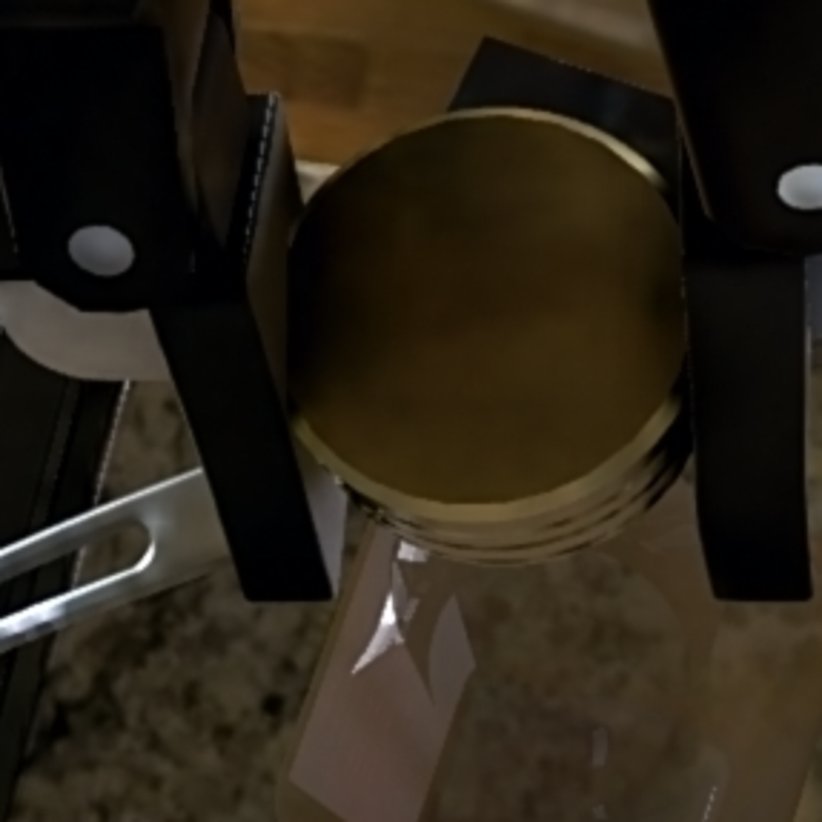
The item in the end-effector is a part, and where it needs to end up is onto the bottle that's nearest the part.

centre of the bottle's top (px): (552, 577)
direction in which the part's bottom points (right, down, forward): [0.35, 0.27, 0.90]
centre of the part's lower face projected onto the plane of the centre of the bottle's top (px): (504, 381)
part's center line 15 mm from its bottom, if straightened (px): (495, 308)
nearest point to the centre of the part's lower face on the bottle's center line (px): (552, 571)
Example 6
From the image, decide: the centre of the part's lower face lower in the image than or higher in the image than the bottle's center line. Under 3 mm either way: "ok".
higher
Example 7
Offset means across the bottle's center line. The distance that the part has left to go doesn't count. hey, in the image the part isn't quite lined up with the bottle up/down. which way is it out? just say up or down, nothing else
up
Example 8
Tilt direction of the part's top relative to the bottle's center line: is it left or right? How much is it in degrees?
left, 5°
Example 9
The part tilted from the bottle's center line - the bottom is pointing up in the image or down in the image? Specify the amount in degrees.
0°
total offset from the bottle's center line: 1.62 cm
